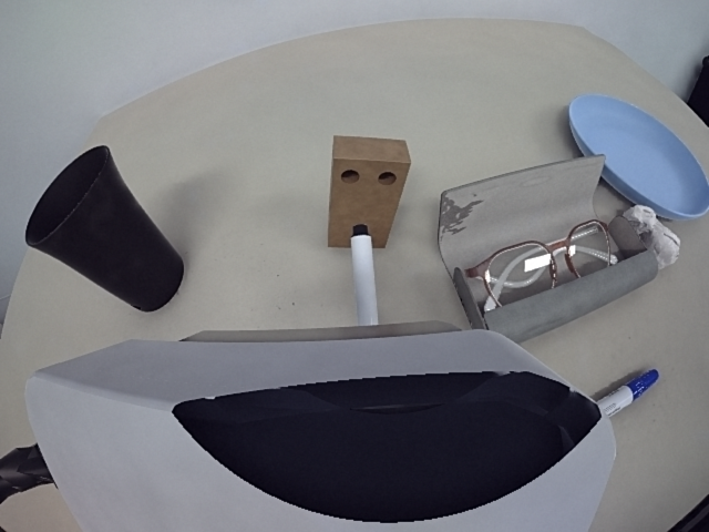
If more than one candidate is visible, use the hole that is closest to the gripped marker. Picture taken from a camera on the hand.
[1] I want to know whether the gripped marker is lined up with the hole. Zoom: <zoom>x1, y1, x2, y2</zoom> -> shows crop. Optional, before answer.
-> <zoom>260, 110, 470, 320</zoom>
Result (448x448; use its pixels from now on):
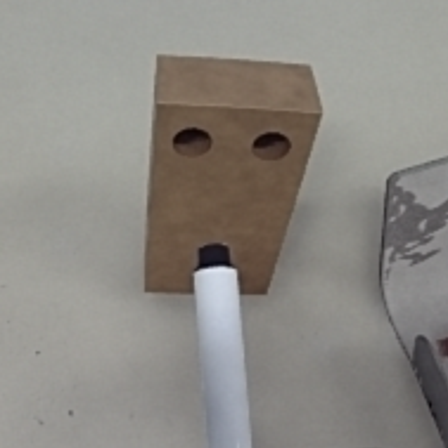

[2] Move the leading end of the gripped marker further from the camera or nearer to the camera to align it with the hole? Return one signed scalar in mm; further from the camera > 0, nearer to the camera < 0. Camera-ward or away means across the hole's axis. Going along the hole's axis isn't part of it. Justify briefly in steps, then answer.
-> Leading end at (213, 247), hole at (192, 142)
Gap along the axis ≈ 36.2 mm
Pushed straight in, it lands at (204, 136)
Its miss has a component of 5.6 px nearer to the camera
Scale that way ≈ 2.88 px/mm
Offset = 5.6 / 2.88 = 1.9 mm
Answer: 1.9

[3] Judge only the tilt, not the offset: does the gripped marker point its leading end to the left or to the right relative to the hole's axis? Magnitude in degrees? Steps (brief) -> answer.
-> Leading end at (213, 247)
30 mm back along its center line: (224, 384)
If it were straight, that would be at (221, 368)
The difference has a component of 2.5 px to the right
At about 4.96 px/mm, that's 2.5 / 4.96 = 0.5 mm
Its tail end leans asin(0.5 / 30) = 1° that way, so its leading end points to the left
Answer: Left, 1°

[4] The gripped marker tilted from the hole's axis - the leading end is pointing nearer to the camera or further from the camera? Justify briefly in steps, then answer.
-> If it were straight, the gripped marker would be seen about 51° from end-on
It's seen about 73° from end-on
Its tail end leans 73 - 51 = 22° further from the camera, so its leading end points nearer to the camera
Answer: Nearer

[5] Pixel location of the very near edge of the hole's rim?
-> (191, 128)

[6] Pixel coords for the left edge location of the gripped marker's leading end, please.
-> (196, 248)

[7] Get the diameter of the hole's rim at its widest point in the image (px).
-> 40 px

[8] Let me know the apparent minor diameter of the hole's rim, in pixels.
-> 29 px

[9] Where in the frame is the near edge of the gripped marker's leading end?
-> (213, 242)

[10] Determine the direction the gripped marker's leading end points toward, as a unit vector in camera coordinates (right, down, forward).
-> [-0.08, -0.98, 0.17]

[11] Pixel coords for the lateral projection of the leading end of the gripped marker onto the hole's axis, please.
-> (198, 253)
